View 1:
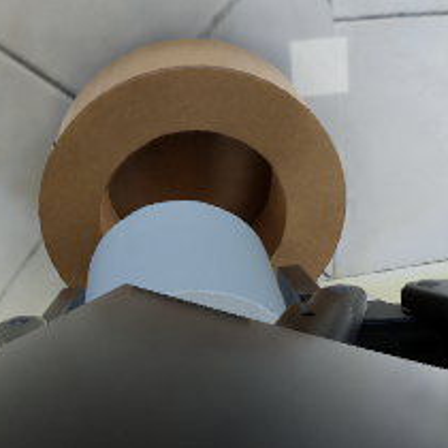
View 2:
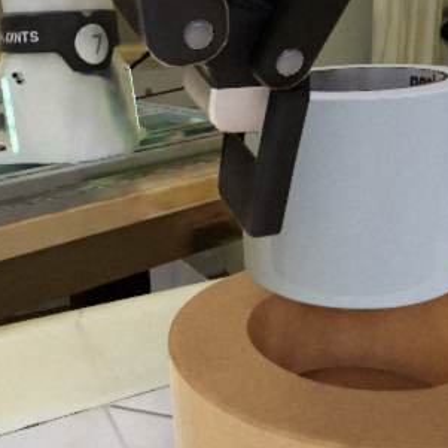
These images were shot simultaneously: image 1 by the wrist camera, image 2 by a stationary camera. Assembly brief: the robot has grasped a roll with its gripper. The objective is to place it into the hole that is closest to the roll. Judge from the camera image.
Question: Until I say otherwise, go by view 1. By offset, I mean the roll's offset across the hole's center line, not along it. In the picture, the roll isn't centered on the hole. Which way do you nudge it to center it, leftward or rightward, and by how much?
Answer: Rightward, 6.4 mm

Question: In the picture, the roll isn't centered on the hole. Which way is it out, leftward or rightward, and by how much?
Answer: Leftward, 6.4 mm

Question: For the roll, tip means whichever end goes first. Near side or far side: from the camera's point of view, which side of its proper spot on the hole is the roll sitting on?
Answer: Far side
